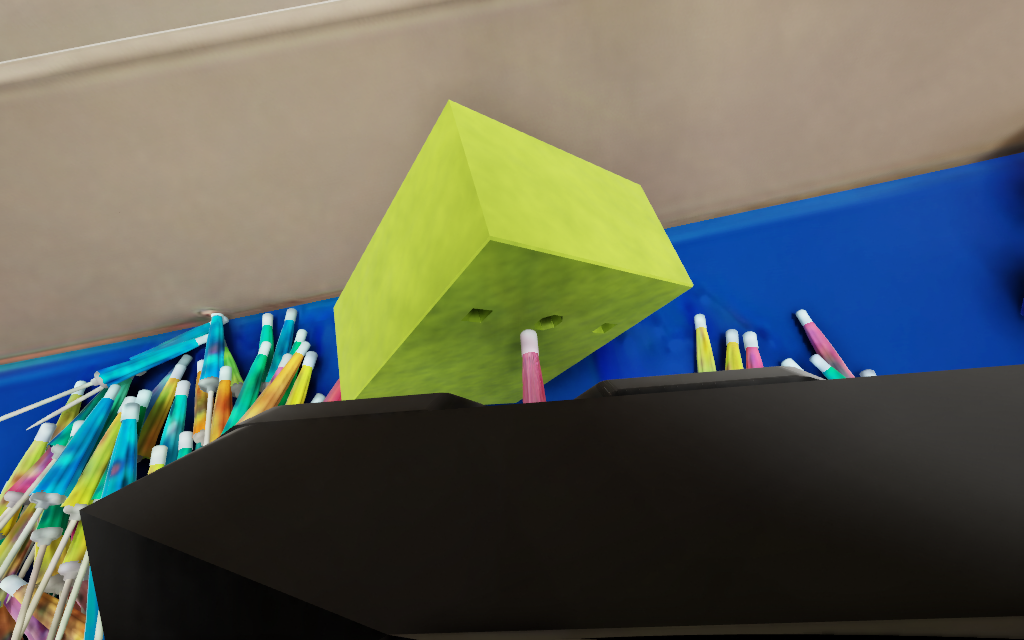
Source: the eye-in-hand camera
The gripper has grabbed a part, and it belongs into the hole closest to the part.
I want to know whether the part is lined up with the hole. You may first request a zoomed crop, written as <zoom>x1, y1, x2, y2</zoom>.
<zoom>470, 300, 600, 430</zoom>
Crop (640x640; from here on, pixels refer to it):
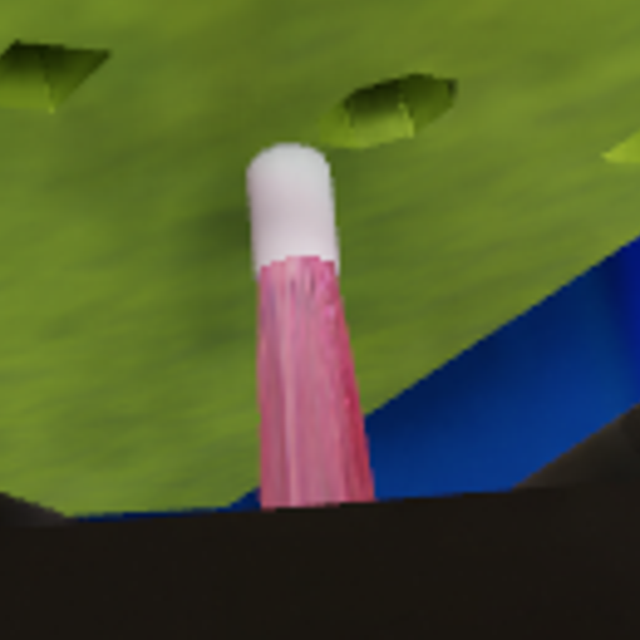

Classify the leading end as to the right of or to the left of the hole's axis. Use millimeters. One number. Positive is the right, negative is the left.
-7

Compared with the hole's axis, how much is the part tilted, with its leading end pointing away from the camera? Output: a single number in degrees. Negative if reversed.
7

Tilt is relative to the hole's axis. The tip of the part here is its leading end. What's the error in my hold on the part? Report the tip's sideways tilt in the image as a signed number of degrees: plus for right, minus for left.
10°

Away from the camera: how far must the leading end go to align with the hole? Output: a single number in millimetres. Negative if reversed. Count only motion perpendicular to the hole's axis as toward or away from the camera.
5

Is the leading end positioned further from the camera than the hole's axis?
No
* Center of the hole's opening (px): [386, 112]
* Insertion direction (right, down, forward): [-0.26, -0.86, 0.44]
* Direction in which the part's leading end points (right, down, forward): [-0.06, -0.85, 0.52]
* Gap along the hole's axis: 3 mm
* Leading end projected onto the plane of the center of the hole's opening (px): [274, 116]
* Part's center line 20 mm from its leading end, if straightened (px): [381, 459]
